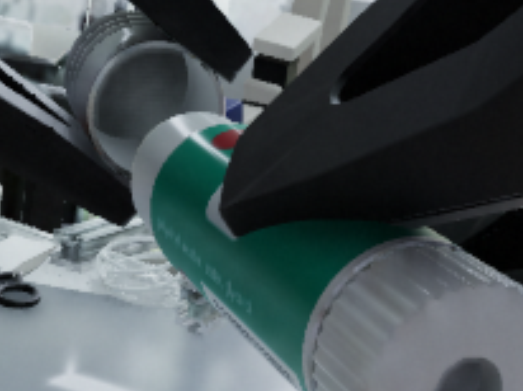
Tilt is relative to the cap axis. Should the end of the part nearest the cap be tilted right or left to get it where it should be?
right

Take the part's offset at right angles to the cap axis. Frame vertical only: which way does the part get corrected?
Toward the top

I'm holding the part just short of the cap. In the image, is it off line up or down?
down

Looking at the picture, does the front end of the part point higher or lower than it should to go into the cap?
lower

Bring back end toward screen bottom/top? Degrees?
Toward screen bottom, 3°
